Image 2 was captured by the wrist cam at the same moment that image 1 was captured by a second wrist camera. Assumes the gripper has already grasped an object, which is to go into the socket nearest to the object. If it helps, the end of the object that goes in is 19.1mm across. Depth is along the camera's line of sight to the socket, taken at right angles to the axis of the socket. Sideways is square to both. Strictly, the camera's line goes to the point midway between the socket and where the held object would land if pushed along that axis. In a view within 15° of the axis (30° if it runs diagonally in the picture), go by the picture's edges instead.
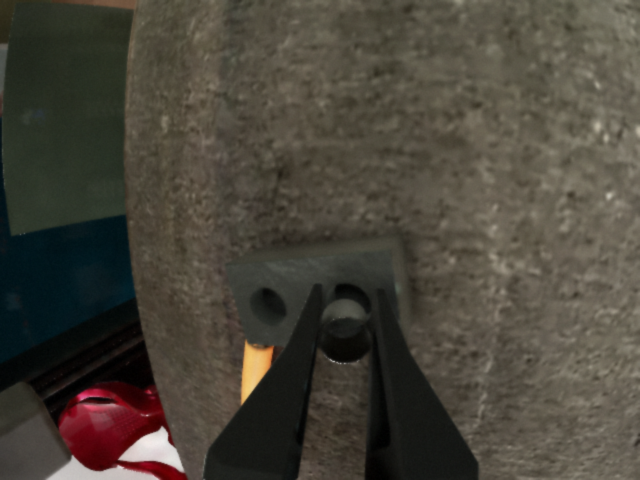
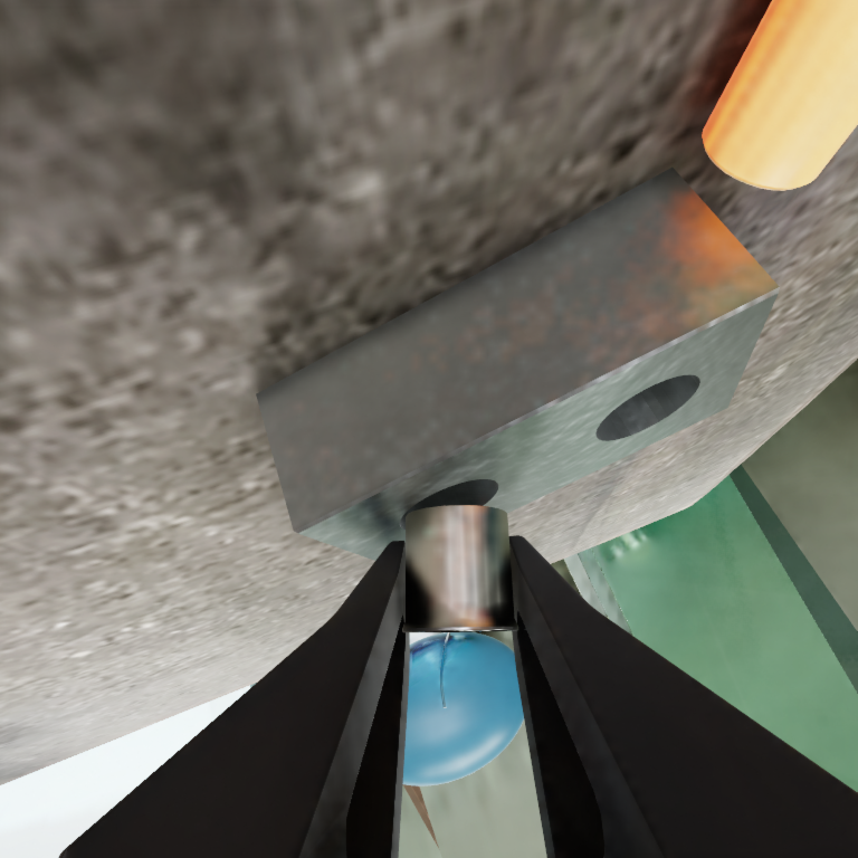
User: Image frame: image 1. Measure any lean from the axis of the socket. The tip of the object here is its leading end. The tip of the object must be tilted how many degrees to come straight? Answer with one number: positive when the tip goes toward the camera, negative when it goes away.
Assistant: +15°

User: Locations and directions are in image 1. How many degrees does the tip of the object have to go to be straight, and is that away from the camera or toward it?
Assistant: 15°, toward the camera

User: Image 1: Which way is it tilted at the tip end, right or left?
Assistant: left

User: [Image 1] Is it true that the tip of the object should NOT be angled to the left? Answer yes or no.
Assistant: yes

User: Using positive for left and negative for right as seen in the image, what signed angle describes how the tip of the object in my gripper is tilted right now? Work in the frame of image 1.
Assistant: 15°

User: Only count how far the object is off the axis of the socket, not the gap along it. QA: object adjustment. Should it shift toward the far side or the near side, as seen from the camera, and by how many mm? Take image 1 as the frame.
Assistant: Near side, 4 mm

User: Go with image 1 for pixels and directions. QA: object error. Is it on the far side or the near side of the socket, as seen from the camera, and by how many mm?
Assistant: Far side, 4 mm

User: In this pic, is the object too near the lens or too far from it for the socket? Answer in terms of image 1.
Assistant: Too far
